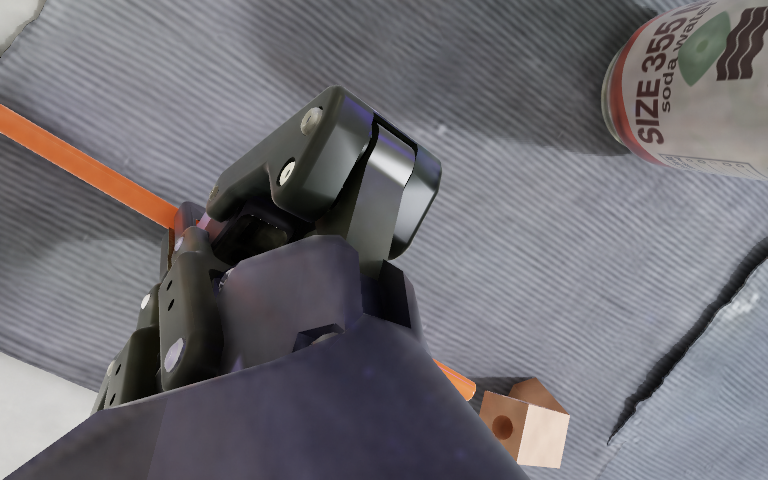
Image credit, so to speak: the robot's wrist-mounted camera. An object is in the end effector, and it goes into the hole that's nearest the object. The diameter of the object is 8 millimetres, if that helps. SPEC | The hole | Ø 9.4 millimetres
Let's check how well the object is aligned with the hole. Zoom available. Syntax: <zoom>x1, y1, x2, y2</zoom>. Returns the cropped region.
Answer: <zoom>420, 330, 560, 470</zoom>
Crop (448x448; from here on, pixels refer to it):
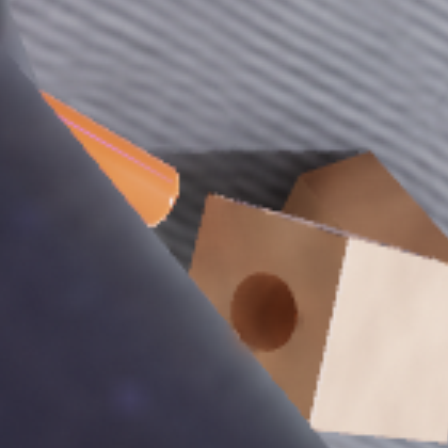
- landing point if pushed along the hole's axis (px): (222,214)
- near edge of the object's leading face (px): (177,196)
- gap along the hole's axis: 15.1 mm
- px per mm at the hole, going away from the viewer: 7.2
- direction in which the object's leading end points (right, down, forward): [0.83, 0.52, 0.19]
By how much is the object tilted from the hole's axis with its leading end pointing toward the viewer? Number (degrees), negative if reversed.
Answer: 27
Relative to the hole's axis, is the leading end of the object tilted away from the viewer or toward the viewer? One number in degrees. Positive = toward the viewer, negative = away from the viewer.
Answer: 27
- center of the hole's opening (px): (263,311)
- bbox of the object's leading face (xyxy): [140, 167, 180, 227]
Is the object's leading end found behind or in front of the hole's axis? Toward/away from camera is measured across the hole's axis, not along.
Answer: behind
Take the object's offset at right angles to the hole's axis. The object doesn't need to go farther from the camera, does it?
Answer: No, it doesn't.
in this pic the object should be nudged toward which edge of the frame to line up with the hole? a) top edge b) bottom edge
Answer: b
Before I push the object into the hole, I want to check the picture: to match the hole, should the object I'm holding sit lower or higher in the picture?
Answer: lower
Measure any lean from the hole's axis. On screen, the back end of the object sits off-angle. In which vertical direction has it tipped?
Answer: Up
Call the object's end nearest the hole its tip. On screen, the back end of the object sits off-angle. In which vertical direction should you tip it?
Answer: Down
